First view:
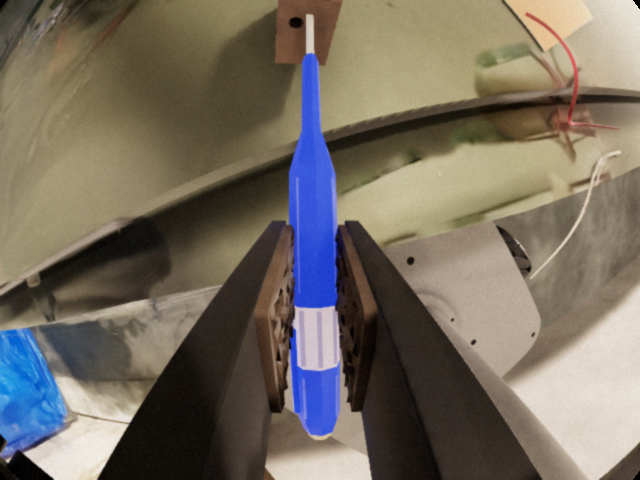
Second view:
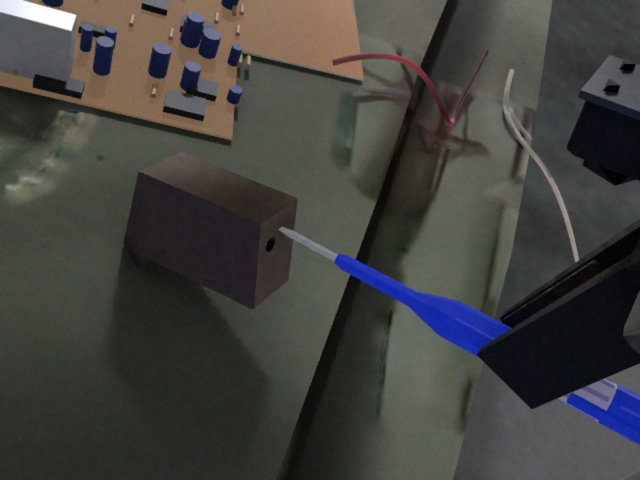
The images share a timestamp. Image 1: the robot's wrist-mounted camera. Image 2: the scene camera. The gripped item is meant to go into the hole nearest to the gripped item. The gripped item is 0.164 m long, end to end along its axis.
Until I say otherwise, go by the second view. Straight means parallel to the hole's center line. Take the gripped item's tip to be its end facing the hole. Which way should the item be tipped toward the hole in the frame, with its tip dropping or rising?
dropping
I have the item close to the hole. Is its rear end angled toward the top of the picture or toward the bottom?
Bottom
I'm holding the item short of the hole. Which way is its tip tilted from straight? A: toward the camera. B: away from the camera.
A
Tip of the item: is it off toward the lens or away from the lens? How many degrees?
Toward the lens, 4°
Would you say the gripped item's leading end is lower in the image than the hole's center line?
no
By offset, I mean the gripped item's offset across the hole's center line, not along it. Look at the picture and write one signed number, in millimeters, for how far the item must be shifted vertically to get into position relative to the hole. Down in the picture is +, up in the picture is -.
+8 mm
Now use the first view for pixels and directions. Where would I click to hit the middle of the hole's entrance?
(295, 22)
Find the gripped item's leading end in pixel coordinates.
(309, 14)
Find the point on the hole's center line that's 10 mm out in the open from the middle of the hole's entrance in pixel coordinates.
(295, 35)
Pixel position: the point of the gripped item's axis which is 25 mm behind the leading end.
(310, 53)
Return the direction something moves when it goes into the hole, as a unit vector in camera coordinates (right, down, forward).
[-0.04, -0.99, 0.17]
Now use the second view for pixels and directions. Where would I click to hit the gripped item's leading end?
(280, 228)
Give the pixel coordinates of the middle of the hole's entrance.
(270, 244)
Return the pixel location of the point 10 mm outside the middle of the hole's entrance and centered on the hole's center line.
(291, 254)
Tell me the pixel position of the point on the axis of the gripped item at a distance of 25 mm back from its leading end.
(332, 256)
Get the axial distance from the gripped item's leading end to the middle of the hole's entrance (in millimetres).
0
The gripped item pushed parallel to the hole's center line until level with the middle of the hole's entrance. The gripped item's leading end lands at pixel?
(279, 227)
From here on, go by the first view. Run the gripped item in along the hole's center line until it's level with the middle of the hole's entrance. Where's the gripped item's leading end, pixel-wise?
(309, 14)
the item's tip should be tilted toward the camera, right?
no
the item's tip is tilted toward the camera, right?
yes
